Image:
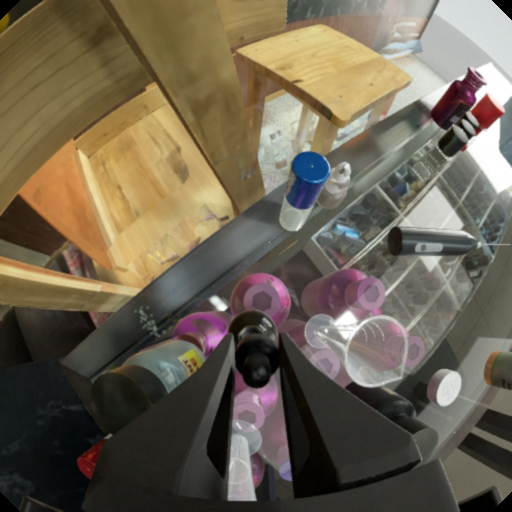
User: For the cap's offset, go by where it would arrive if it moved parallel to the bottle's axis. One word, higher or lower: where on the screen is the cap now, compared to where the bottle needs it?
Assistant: lower
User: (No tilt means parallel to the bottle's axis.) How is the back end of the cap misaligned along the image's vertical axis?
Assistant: Tilted down
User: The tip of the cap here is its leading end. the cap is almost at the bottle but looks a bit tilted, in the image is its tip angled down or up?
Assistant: its tip is angled up.
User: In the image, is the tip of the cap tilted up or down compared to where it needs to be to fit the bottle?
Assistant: up
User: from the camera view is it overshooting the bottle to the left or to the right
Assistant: to the right
